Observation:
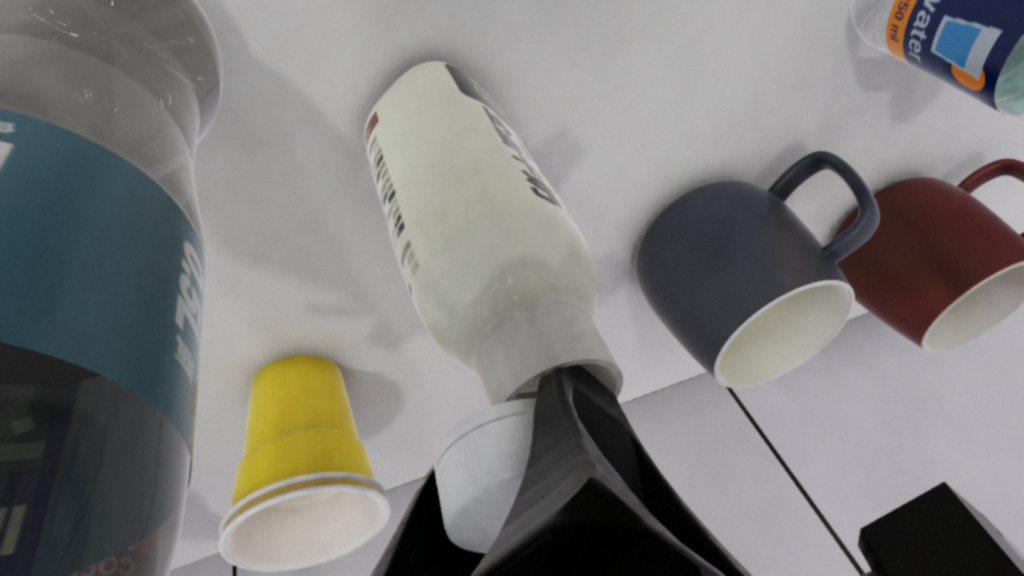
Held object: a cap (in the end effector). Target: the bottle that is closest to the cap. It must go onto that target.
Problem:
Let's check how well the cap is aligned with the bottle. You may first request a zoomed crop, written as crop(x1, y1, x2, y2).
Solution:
crop(370, 216, 730, 576)
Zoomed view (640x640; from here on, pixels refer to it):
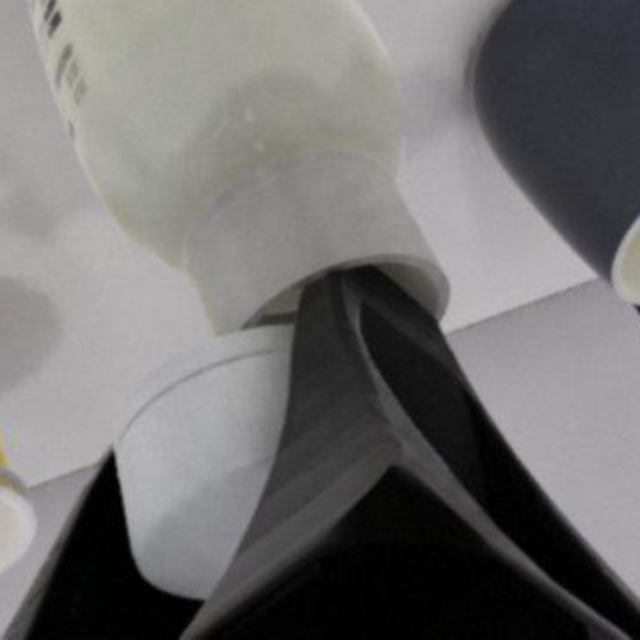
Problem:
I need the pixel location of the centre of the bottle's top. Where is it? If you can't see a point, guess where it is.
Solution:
[340, 333]
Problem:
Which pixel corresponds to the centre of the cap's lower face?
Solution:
[251, 413]
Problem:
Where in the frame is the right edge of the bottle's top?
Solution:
[450, 286]
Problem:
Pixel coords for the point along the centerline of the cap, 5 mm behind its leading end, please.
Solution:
[260, 445]
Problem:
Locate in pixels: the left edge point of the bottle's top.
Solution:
[228, 381]
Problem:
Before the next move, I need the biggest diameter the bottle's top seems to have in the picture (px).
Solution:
242
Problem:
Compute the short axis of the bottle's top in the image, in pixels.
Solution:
121
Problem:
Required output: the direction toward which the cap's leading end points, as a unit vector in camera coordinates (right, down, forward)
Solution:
[-0.23, -0.64, 0.73]
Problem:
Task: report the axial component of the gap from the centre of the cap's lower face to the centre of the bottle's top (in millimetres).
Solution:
2.9
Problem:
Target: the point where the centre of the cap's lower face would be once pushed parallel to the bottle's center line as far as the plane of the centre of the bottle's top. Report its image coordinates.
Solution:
[245, 396]
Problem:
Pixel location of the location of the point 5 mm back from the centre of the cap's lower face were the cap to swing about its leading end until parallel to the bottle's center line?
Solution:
[263, 445]
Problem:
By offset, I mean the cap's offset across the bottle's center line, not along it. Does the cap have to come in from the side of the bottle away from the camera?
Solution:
Yes
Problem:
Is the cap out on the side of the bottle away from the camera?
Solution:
Yes
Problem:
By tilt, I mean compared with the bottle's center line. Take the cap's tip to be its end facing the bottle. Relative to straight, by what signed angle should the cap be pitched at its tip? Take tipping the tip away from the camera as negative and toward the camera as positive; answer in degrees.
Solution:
+5°
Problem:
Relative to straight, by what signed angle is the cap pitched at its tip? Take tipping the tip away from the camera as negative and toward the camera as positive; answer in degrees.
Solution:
-5°
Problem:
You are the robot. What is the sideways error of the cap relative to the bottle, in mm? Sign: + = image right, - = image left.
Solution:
-15.6 mm
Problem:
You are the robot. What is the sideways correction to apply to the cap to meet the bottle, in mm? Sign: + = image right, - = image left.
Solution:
+15.6 mm
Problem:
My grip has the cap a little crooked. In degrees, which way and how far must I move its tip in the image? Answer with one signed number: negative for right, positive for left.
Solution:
4°
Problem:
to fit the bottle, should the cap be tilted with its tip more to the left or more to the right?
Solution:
left
